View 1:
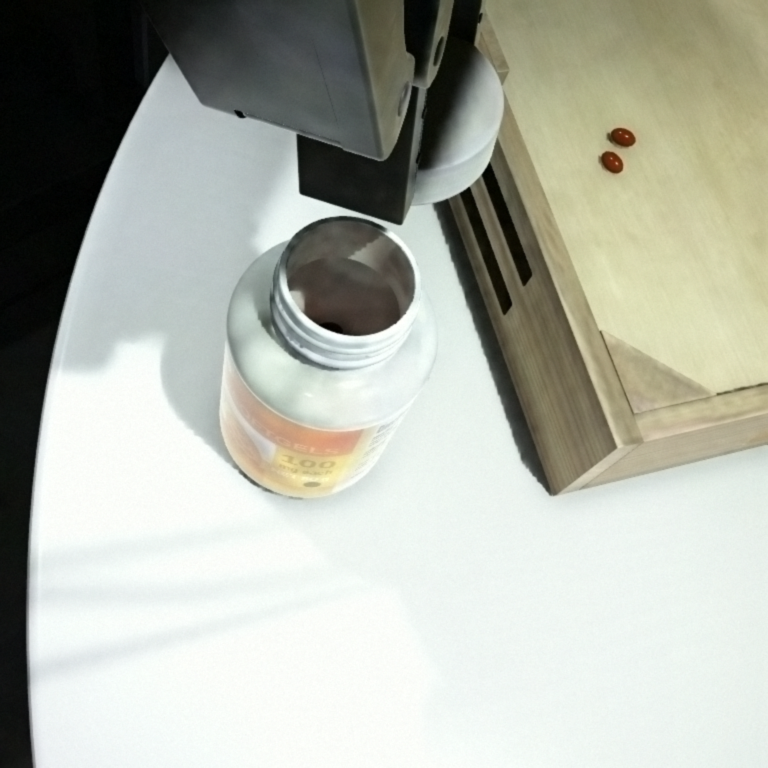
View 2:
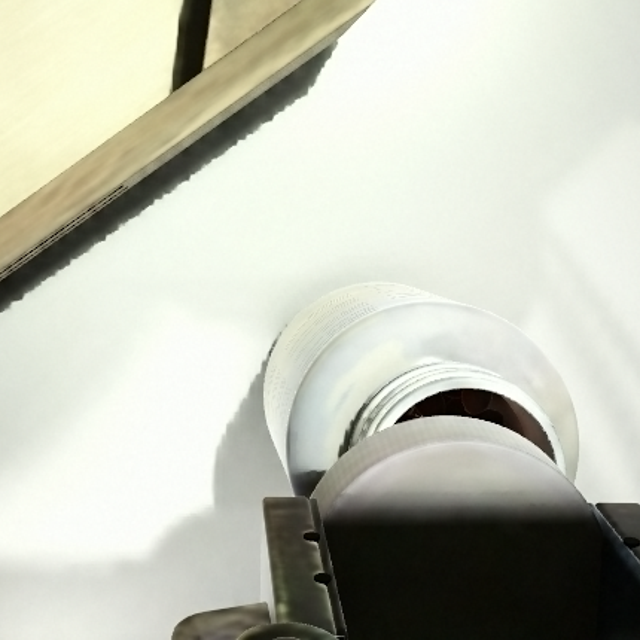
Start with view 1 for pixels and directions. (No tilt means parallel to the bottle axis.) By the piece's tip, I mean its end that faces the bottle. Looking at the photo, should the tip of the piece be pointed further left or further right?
It should be pointed further left.
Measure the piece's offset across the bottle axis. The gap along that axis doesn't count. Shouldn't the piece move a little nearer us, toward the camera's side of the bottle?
Yes
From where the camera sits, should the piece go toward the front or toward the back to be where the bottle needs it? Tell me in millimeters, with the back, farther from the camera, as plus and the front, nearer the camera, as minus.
-13 mm
